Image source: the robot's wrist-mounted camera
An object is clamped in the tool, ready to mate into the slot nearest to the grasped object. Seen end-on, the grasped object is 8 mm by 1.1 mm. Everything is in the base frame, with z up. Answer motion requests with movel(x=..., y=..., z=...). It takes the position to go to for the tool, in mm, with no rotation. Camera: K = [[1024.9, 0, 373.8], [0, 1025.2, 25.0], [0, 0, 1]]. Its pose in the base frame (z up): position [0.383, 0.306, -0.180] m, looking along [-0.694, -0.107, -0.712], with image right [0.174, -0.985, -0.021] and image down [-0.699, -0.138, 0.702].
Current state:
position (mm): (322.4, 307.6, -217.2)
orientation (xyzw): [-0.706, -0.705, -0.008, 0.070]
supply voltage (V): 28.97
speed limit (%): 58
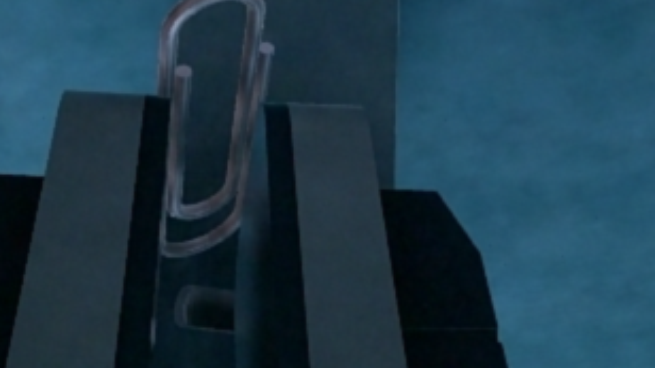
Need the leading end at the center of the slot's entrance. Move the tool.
movel(x=312.8, y=303.1, z=-217.5)
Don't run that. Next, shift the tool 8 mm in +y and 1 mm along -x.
movel(x=321.4, y=315.6, z=-217.2)
